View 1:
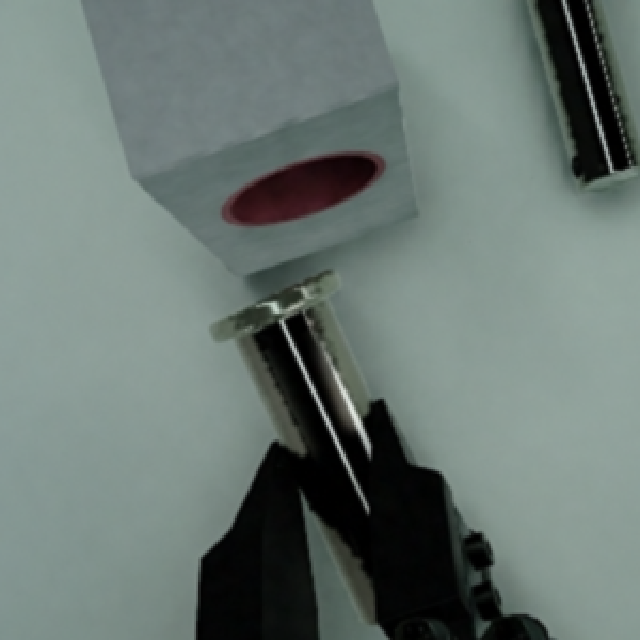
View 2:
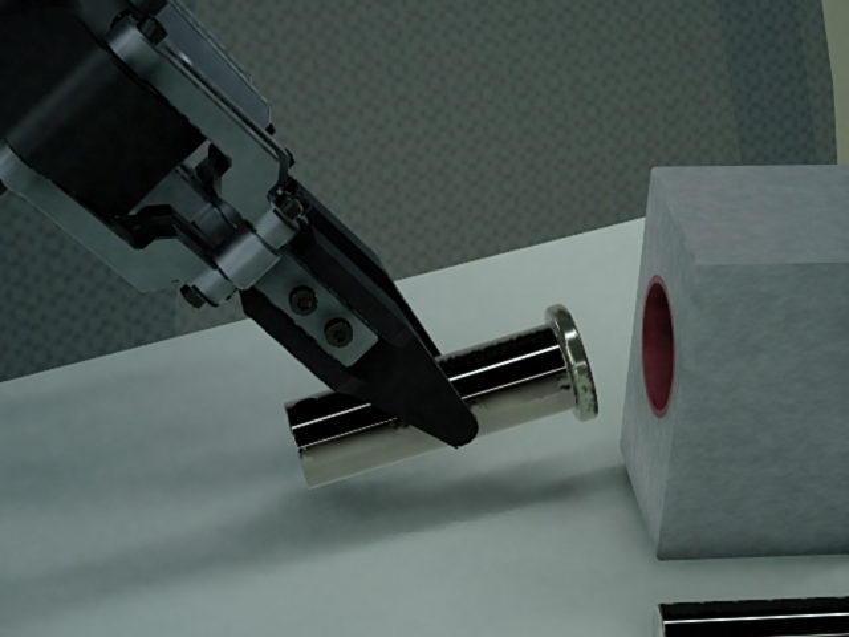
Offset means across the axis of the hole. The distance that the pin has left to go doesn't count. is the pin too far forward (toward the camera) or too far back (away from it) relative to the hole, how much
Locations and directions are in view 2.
too far back, 16.4 mm

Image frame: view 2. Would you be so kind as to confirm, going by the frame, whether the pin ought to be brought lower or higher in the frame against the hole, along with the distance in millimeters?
Higher, 2.5 mm

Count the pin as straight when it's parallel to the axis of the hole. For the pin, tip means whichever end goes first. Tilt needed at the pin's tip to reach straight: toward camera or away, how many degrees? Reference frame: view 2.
Away, 3°

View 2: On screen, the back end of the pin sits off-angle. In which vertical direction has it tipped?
Down
